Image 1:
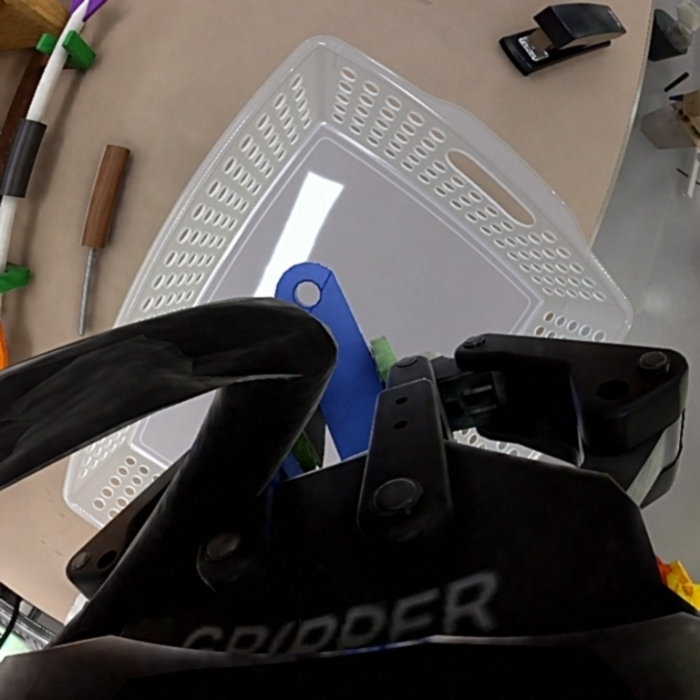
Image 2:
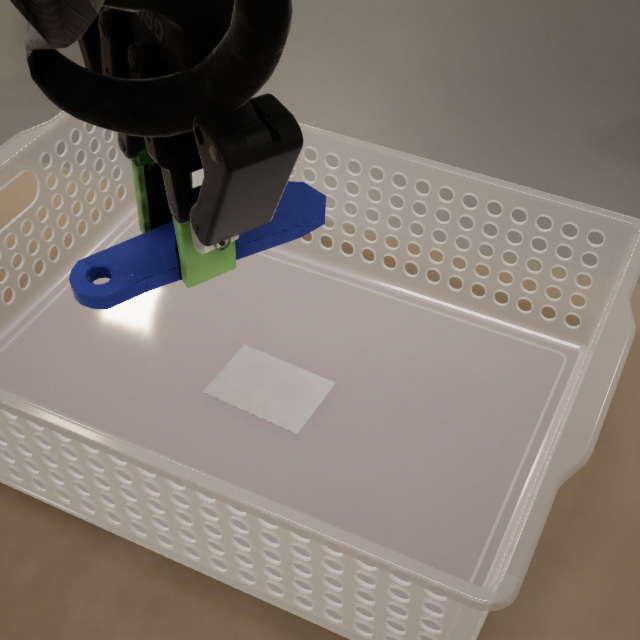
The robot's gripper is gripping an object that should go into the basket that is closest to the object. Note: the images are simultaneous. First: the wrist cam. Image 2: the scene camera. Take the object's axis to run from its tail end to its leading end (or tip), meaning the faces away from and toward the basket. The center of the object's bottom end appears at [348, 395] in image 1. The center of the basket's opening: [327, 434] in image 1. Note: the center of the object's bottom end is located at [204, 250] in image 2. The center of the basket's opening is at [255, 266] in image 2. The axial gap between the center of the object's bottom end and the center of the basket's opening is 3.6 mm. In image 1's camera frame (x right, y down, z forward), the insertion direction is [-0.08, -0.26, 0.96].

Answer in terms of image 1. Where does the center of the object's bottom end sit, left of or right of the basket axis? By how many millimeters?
right, 10.7 mm
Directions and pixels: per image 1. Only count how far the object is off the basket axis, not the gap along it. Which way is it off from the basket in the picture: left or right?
Right
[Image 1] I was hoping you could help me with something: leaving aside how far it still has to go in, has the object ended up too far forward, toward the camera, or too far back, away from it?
forward
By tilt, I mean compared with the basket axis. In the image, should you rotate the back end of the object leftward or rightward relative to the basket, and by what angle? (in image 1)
Rightward, 4°
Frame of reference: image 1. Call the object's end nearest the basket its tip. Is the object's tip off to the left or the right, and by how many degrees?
The right, 4°
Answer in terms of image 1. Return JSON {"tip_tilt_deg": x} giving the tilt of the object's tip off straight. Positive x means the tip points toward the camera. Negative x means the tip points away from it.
{"tip_tilt_deg": -2}
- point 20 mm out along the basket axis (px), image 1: [328, 458]
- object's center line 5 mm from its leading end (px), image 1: [348, 400]
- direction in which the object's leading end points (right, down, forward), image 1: [0.00, -0.24, 0.97]
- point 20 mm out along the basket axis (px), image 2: [254, 227]
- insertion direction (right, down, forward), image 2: [-0.02, 0.73, 0.68]
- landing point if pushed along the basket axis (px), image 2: [205, 257]
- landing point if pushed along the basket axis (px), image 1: [347, 392]
